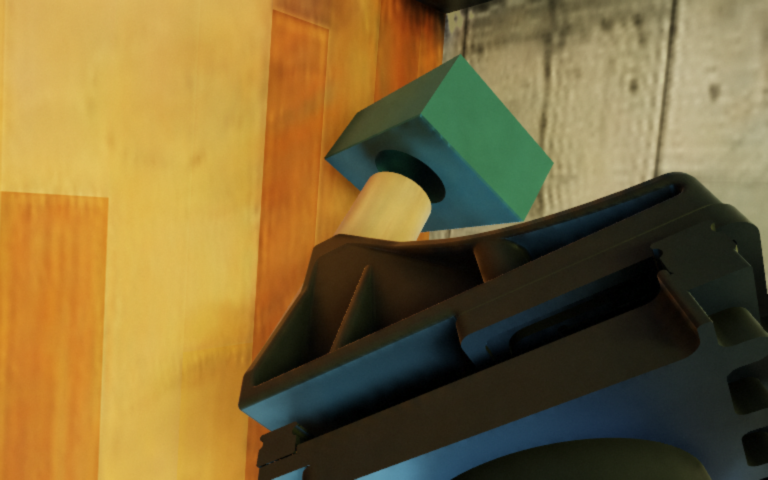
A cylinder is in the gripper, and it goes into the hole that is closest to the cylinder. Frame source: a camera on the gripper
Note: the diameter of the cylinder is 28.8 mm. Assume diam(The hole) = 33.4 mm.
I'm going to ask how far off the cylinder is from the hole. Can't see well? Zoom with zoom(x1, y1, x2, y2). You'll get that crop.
zoom(350, 130, 510, 290)
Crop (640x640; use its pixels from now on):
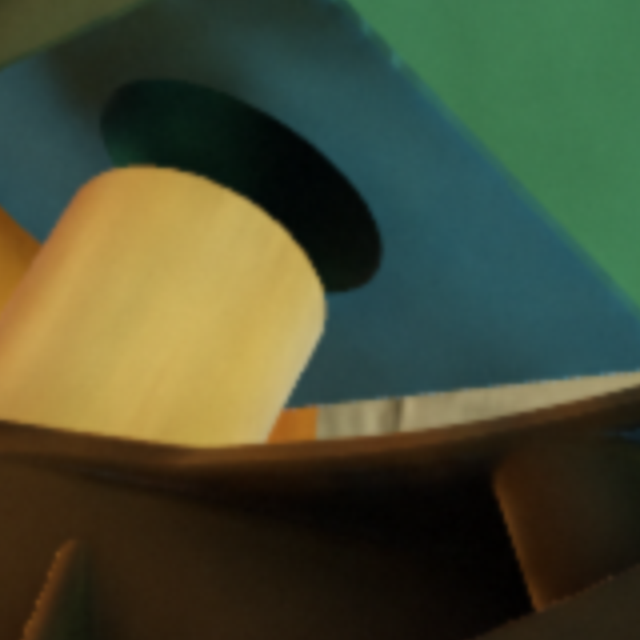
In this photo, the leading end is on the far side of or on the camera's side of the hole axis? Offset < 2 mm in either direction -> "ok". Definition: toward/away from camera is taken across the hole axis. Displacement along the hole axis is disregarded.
ok
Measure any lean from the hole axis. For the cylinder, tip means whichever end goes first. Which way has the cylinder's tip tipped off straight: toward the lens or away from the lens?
Away from the lens, by 9.9°.
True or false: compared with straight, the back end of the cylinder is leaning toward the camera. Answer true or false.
true
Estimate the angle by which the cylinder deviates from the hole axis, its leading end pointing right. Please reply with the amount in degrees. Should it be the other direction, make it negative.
-2.2
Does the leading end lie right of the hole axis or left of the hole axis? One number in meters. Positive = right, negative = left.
+0.0006
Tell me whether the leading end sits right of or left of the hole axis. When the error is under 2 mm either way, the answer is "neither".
neither
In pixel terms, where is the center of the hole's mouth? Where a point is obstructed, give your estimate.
[238, 191]
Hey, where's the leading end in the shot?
[197, 266]
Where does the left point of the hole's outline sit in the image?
[103, 104]
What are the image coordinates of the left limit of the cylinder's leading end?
[76, 193]
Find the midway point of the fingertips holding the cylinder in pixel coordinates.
[4, 548]
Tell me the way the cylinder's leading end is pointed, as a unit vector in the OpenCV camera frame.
[0.42, -0.76, 0.50]
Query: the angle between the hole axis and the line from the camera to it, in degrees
62.3
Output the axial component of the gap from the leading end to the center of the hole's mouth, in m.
0.0099
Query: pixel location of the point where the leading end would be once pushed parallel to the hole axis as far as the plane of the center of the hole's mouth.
[243, 193]
